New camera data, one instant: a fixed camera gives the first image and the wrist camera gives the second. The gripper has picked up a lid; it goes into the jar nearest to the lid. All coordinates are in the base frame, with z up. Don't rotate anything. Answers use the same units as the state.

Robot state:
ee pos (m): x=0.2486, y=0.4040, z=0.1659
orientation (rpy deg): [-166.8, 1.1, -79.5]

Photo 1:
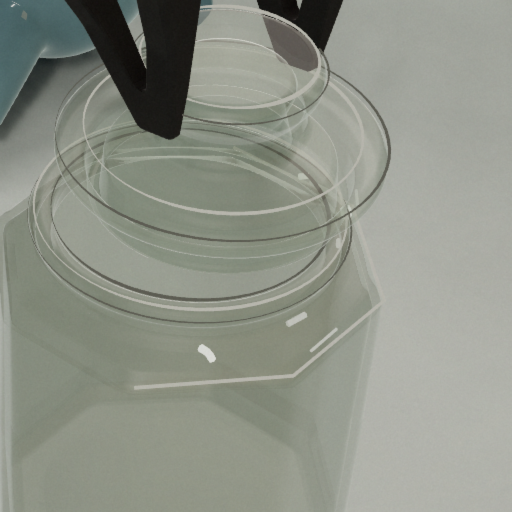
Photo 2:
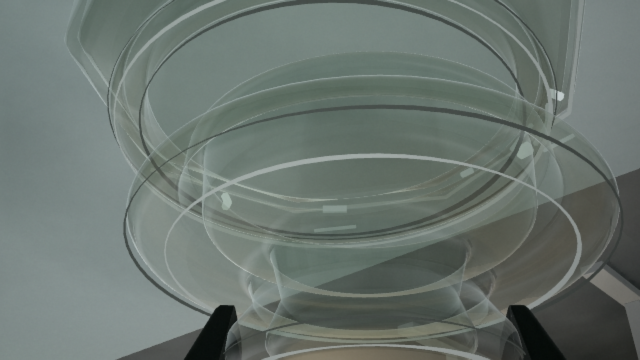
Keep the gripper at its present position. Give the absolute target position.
x=0.2486, y=0.4040, z=0.1659

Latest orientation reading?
[-166.8, 1.1, -79.5]

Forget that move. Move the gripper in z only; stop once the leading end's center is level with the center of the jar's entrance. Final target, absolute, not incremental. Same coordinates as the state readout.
x=0.2486, y=0.4040, z=0.1613
